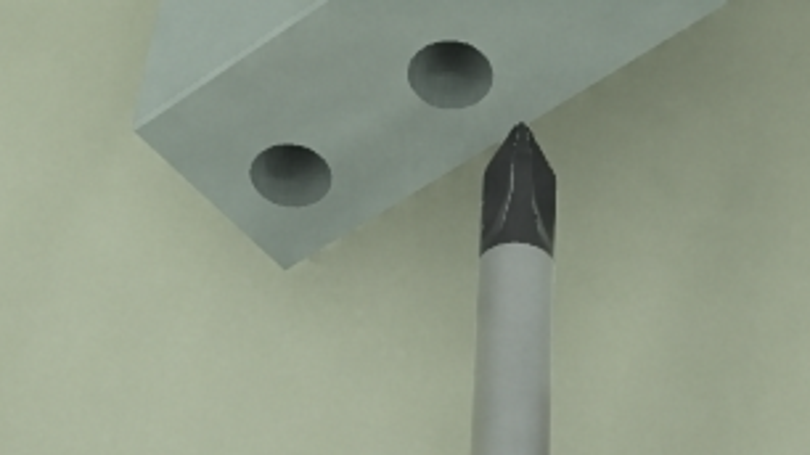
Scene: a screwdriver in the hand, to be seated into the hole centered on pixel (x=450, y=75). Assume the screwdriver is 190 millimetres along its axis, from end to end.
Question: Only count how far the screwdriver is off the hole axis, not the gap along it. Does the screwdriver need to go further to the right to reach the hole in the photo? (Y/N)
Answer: N

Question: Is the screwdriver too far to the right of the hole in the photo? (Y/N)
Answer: Y

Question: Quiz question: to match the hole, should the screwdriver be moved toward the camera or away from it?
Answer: Away from it

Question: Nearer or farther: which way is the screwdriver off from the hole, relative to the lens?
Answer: Nearer

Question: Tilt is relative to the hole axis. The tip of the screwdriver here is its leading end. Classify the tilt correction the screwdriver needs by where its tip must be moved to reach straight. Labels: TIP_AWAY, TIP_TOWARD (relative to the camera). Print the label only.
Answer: TIP_AWAY

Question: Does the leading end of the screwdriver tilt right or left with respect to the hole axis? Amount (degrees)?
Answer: 1° left
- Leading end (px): (521, 127)
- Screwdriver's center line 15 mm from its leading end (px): (513, 308)
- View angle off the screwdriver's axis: 49°
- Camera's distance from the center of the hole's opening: 17.2 cm
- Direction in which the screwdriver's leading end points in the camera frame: [0.04, -0.86, 0.52]
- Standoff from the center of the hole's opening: 9 mm
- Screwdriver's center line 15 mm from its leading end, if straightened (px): (513, 276)
